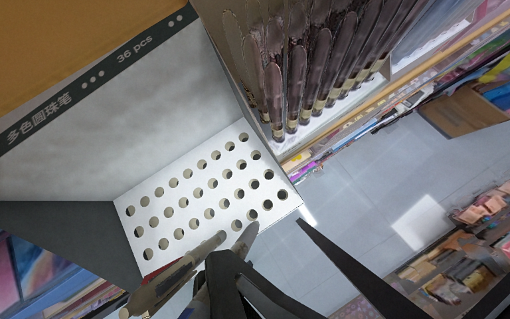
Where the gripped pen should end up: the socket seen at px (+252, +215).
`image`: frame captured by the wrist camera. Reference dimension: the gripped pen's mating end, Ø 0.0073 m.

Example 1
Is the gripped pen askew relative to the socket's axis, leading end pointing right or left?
Right

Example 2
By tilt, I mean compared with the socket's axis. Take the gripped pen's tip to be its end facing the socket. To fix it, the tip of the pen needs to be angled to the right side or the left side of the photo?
It needs to be angled to the left side.

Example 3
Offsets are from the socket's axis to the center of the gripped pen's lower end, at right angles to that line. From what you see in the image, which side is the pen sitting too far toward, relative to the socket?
The right

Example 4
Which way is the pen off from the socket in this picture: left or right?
right

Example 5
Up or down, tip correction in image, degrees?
Down 12°

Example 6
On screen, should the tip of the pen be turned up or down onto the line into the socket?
down

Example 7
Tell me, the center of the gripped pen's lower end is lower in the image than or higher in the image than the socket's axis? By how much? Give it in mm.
4.7 mm lower

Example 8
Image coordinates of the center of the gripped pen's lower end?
[257, 221]

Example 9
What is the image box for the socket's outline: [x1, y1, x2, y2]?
[246, 209, 257, 221]

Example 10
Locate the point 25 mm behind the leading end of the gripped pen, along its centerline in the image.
[250, 233]

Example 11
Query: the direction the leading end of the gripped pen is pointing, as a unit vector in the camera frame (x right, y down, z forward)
[0.24, 0.00, 0.97]

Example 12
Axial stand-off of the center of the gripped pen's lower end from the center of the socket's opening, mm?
Can't tell exactly from nearly end-on: probably 6 to 25 mm. A side view would settle it.

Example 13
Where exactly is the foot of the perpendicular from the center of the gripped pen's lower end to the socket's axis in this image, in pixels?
[250, 216]

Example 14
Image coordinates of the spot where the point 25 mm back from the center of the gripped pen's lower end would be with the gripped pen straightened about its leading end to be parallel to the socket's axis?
[254, 226]

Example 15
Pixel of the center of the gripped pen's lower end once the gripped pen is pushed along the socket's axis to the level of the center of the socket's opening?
[258, 220]
